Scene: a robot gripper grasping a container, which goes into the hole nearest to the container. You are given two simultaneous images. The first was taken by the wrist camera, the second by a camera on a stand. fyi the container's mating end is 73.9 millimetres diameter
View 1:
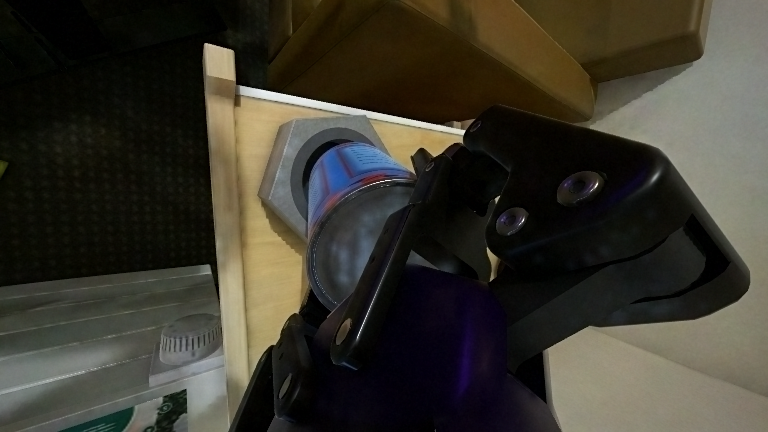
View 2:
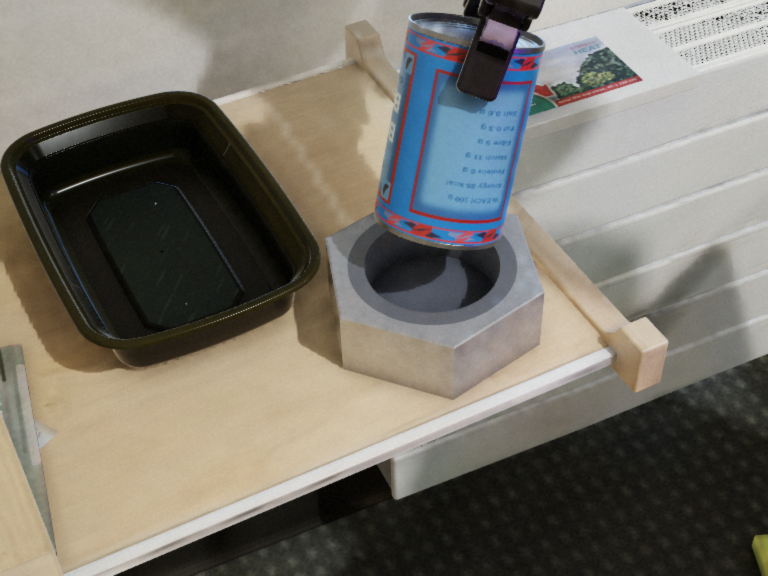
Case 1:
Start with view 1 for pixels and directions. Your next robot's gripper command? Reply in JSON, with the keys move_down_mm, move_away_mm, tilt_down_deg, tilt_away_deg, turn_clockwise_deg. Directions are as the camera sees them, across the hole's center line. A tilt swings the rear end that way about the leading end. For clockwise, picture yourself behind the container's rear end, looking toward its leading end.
{"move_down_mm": -2.6, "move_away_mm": 4.2, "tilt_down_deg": -15, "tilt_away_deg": 20, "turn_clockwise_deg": 0}
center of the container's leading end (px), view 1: x=354, y=187
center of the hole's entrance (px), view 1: x=344, y=183
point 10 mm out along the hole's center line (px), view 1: x=349, y=183
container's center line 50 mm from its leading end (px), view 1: x=366, y=209
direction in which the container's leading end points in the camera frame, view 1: [-0.25, -0.39, 0.89]
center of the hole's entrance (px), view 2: x=432, y=264
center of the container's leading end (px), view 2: x=437, y=225
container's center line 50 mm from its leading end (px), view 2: x=454, y=142
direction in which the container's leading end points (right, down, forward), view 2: [-0.17, 0.91, 0.37]
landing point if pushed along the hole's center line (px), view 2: x=436, y=259
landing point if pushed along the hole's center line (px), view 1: x=340, y=185
